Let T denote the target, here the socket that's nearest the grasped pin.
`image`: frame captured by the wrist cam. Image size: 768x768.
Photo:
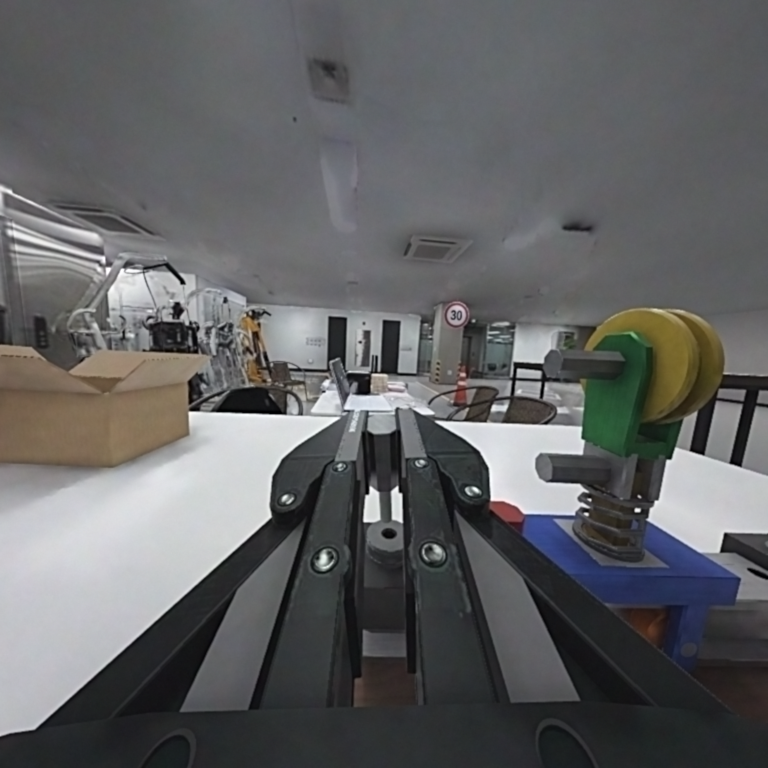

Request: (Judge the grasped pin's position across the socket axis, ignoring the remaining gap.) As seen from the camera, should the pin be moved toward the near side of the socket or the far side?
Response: far
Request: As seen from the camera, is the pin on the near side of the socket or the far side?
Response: near
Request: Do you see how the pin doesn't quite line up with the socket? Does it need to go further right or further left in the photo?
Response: It needs to go further right.
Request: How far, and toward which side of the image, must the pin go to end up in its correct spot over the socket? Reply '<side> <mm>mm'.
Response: right 2mm
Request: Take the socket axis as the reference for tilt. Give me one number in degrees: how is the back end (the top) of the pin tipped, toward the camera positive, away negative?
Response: +18°
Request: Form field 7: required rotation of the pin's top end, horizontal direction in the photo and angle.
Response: Right, 4°
